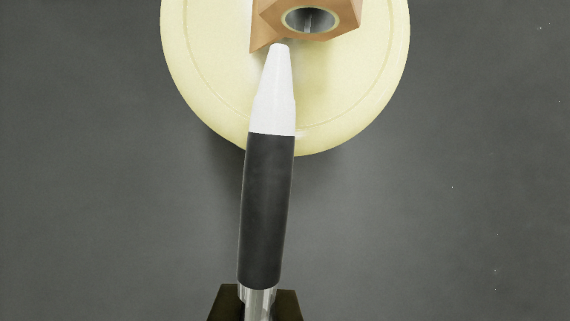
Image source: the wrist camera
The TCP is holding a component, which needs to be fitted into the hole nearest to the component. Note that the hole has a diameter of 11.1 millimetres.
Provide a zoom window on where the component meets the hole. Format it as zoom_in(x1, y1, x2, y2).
zoom_in(120, 0, 410, 290)
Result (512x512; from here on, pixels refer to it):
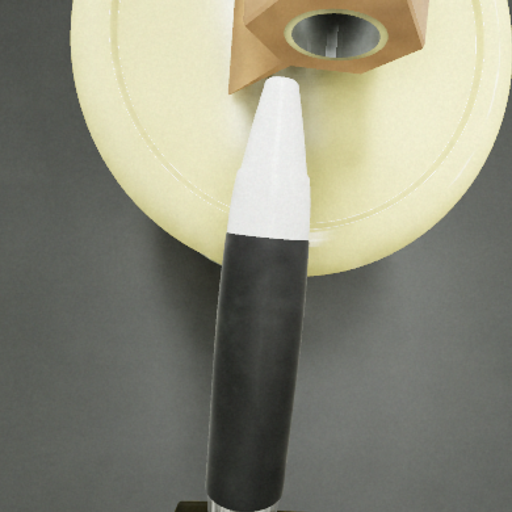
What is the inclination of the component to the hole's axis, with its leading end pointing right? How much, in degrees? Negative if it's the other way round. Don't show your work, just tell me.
1
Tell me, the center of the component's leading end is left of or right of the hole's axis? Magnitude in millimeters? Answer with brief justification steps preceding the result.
Leading end at (282, 81), hole at (335, 37)
Gap along the axis ≈ 6.9 mm
Pushed straight in, it lands at (286, 22)
Its miss has a component of 49.6 px left
Scale that way ≈ 8.16 px/mm
Offset = 49.6 / 8.16 = 6.1 mm
Answer: Left, 6.1 mm
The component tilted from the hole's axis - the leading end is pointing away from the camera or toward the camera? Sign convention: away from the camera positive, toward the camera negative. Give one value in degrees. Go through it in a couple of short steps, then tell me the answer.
Leading end at (282, 81)
50 mm back along its center line: (246, 466)
If it were straight, that would be at (251, 481)
The difference has a component of 14.3 px away from the camera
At about 3.82 px/mm, that's 14.3 / 3.82 = 3.7 mm
Its back end leans asin(3.7 / 50) = 4° that way, so its leading end points toward the camera
Answer: -4
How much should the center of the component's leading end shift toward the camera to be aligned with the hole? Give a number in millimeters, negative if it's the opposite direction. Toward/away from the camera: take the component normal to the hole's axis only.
-2.7
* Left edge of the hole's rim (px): (291, 34)
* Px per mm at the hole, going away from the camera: 4.0
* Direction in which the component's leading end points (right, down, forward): [0.10, -0.99, -0.14]
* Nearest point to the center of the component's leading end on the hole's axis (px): (330, 93)
